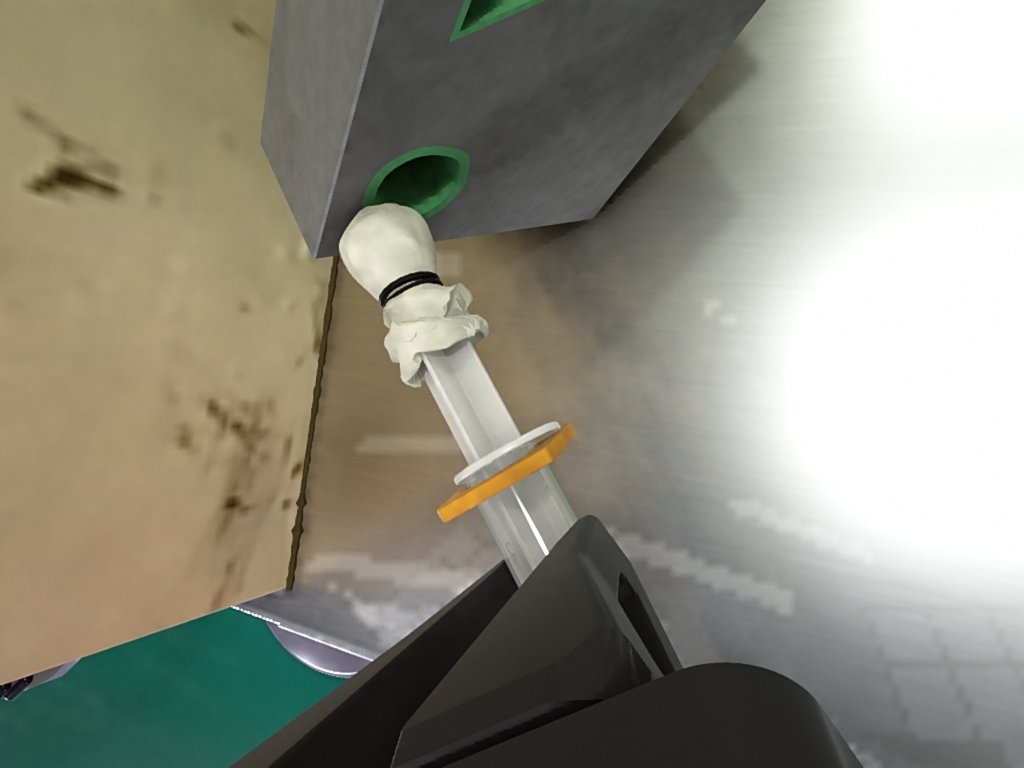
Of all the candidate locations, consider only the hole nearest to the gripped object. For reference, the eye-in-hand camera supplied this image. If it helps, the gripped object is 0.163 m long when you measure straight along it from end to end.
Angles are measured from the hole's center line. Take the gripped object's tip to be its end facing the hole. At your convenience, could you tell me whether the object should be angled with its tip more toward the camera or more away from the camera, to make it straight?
Away
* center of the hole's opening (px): (418, 187)
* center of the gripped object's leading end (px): (373, 216)
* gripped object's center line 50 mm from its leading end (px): (478, 415)
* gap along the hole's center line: 2 mm
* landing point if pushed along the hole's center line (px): (370, 211)
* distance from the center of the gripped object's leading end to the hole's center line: 12 mm
